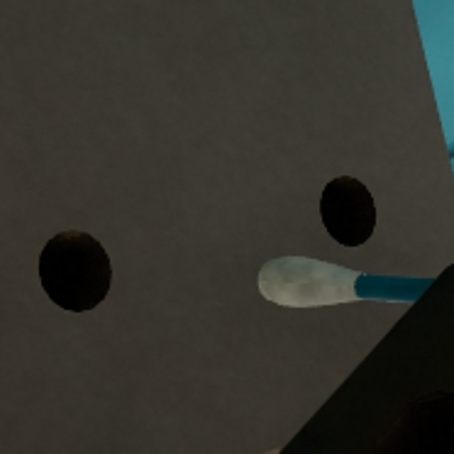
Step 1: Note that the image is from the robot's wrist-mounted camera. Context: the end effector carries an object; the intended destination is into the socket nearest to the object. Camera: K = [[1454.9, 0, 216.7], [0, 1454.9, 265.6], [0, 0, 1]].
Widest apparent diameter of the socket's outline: 84 px
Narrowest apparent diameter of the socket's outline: 72 px
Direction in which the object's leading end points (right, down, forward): [-0.58, -0.04, 0.81]

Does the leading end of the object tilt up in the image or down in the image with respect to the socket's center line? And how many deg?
10° up

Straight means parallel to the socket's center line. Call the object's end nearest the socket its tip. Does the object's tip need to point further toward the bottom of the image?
Yes
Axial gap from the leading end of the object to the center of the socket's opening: 27 mm
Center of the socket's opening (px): [75, 270]
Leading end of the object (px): [265, 279]
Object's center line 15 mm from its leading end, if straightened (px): [364, 257]
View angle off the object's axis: 38°
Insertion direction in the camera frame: [-0.56, 0.14, 0.81]

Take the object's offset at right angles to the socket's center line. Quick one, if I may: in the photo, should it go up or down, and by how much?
Up, 6 mm

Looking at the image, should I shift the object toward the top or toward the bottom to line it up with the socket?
Shift it toward the top of the image.
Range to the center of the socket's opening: 16.2 cm

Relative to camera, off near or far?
Far

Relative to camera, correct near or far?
Near
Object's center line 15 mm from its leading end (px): [368, 286]
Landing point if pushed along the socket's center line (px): [124, 310]
